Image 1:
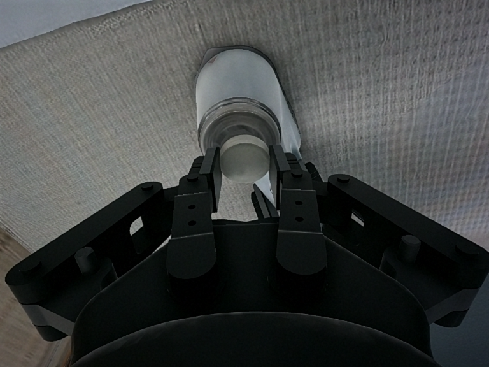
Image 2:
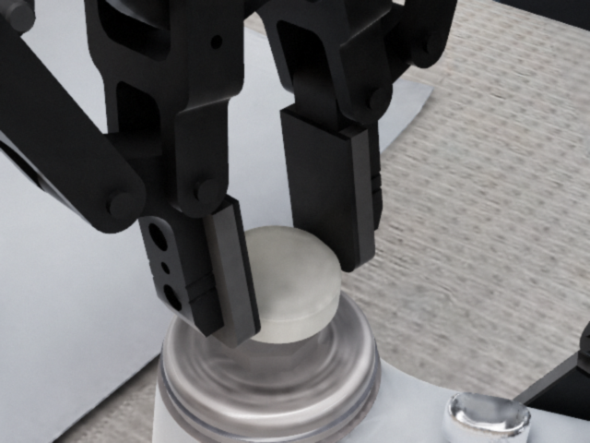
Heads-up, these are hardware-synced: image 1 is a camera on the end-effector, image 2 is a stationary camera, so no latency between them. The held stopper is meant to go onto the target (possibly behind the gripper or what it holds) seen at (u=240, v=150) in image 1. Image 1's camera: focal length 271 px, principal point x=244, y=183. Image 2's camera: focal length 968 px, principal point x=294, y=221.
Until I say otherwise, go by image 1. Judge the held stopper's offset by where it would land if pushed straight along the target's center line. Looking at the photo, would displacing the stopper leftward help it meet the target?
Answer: Yes
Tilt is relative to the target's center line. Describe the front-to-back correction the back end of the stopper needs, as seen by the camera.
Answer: Leaning toward the camera
